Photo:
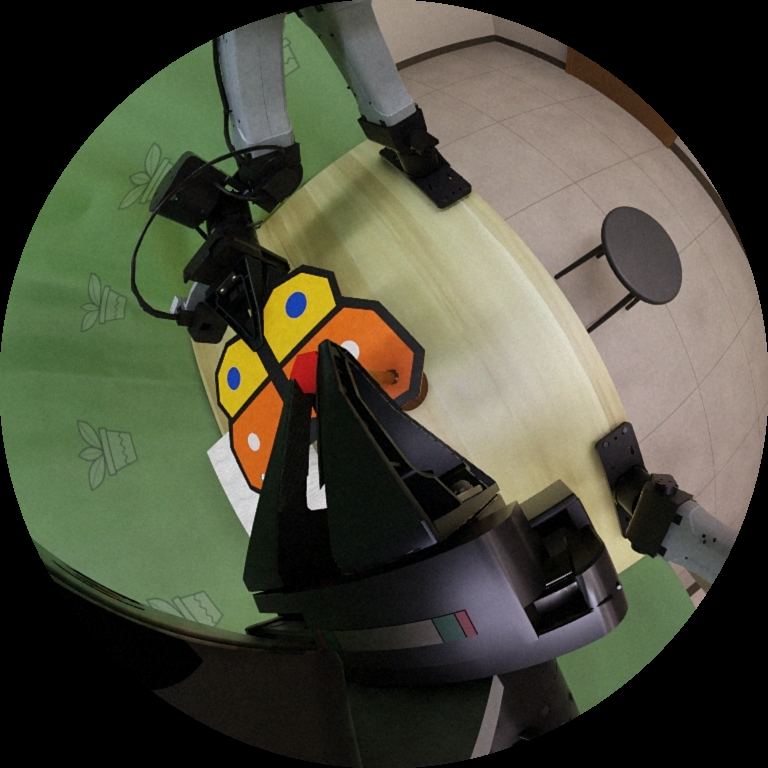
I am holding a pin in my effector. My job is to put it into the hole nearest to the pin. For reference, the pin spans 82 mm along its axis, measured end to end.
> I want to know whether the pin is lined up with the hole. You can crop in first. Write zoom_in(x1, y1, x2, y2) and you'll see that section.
zoom_in(330, 340, 430, 440)
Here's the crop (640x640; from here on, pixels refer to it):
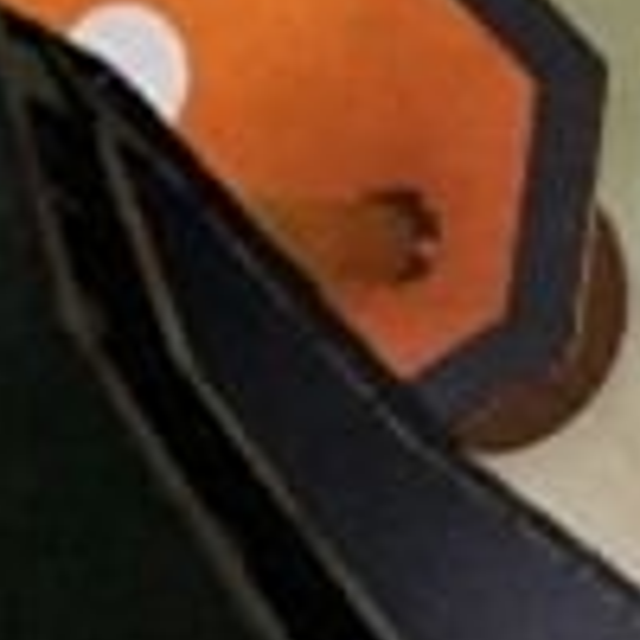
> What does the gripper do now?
Swing the pin's back end 2° down in the image and 3° closer to the camera, pivoting on its leading end. Shift the pin 0.7 mm closer to the camera. Then slide it straight in.
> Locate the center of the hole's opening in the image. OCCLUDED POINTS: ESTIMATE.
[390, 238]
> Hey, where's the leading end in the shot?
[381, 243]
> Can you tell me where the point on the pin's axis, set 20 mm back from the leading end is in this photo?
[298, 238]
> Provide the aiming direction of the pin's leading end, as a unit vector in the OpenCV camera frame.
[0.39, 0.00, 0.92]
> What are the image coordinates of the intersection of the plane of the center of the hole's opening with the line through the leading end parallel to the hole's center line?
[383, 243]
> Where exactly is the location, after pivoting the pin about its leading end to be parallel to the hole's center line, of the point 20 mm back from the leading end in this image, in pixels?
[310, 246]
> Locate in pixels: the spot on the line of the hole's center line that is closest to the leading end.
[388, 238]
